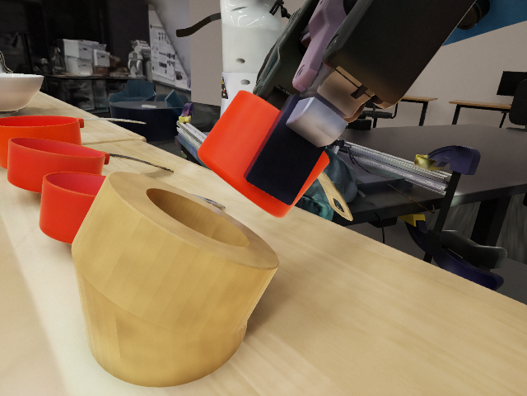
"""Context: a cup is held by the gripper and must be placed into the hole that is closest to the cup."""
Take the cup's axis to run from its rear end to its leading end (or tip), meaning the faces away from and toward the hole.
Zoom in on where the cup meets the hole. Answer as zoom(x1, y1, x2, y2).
zoom(100, 50, 330, 280)
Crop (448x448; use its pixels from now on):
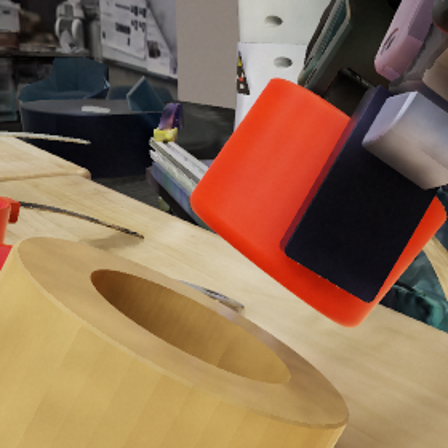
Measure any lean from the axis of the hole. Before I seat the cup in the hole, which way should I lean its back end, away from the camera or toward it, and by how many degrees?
Toward the camera, by 2 degrees.
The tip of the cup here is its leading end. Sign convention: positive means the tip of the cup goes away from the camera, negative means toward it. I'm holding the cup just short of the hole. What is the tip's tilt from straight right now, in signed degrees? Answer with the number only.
-2
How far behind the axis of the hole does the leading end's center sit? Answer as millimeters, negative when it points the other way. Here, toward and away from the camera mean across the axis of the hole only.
+2.0
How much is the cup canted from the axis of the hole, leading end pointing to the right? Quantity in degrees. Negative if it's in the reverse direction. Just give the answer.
-9
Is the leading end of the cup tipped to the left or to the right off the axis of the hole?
left
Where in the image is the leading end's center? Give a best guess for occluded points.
(269, 268)
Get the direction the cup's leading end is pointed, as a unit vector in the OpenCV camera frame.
[-0.61, 0.79, 0.03]
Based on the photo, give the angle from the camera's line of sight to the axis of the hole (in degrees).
77
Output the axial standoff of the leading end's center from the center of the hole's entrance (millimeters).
20.2
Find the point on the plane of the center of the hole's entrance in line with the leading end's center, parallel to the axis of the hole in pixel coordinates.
(229, 341)
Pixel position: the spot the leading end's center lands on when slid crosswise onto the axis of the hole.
(234, 250)
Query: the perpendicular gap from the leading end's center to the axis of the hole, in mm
9.6
